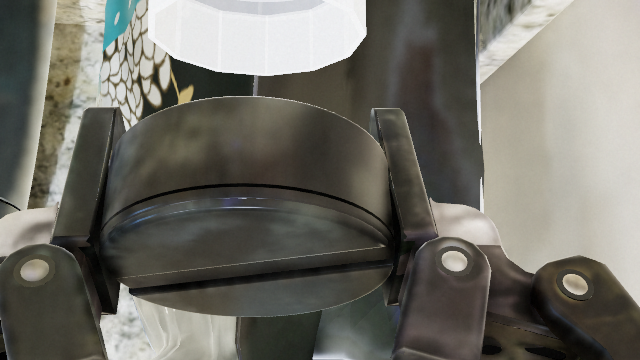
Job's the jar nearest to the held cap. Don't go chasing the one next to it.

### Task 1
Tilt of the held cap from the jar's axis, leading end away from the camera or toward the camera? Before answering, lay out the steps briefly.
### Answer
If it were straight, the held cap would be seen about 77° from end-on
It's seen about 60° from end-on
Its rear end leans 77 - 60 = 17° toward the camera, so its leading end points away from the camera
Answer: Away

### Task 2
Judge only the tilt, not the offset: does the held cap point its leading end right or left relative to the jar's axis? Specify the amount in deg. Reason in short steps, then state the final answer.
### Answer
Leading end at [251, 175]
20 mm back along its center line: [249, 271]
If it were straight, that would be at [250, 278]
The difference has a component of 0.9 px left
At about 5.44 px/mm, that's 0.9 / 5.44 = 0.2 mm
Its rear end leans asin(0.2 / 20) = 1° that way, so its leading end points right
Answer: Right, 1 deg

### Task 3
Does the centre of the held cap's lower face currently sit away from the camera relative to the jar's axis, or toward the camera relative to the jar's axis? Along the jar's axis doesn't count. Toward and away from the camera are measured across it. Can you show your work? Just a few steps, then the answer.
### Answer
Leading end at [251, 175], jar at [257, 36]
Gap along the axis ≈ 32.4 mm
Pushed straight on, it lands at [254, 21]
Its miss has a component of 14.9 px toward the camera
Scale that way ≈ 2.04 px/mm
Offset = 14.9 / 2.04 = 7.3 mm
Answer: Toward

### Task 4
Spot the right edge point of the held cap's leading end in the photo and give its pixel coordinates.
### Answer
[386, 178]

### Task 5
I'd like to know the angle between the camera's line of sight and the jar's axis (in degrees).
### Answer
66 deg

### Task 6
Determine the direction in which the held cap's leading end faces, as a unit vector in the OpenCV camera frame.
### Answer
[-0.03, -0.87, 0.49]

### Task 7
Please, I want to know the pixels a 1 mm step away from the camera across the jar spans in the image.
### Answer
1.9
